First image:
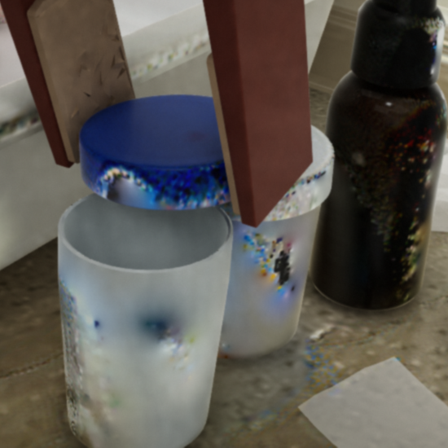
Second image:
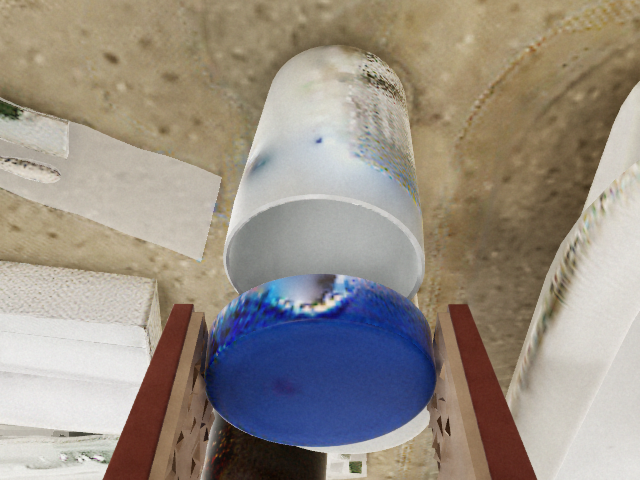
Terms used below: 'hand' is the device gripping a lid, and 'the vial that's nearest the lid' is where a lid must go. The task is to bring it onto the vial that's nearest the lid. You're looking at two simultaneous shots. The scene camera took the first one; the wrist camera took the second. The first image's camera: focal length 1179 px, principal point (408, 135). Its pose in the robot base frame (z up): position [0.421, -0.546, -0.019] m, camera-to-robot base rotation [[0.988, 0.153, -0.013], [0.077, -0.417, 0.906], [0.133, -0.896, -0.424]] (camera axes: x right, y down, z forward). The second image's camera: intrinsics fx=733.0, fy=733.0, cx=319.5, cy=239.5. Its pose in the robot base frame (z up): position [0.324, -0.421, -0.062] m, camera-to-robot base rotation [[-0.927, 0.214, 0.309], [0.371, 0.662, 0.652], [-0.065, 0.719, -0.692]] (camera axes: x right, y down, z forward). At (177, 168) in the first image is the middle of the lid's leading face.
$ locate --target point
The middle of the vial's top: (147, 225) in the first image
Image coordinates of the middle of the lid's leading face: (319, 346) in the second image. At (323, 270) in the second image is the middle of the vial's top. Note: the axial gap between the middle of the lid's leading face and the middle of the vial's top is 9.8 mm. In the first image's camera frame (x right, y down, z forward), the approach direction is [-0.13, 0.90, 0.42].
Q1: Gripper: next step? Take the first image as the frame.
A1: Tilt the lid's back end 4.1° to the right and 2.2° nearer to the camera, pivoting on its leading end. Shift the lid 5.7 mm to the left and 7.9 mm nearer to the camera. Then guide it straight on.
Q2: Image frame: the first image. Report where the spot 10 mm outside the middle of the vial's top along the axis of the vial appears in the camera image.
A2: (149, 183)
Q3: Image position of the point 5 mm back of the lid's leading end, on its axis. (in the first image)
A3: (176, 147)
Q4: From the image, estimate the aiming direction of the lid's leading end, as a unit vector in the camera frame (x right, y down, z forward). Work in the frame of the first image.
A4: [-0.06, 0.91, 0.40]
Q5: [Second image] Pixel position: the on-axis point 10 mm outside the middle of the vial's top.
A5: (319, 314)
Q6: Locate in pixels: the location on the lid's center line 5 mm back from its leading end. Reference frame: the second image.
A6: (320, 369)
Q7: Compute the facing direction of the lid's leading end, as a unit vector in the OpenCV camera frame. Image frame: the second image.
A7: [-0.02, -0.71, 0.70]
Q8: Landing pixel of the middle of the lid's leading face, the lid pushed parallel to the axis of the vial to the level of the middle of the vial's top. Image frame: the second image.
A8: (323, 304)
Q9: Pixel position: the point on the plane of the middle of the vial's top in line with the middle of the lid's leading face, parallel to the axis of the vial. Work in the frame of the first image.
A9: (174, 207)
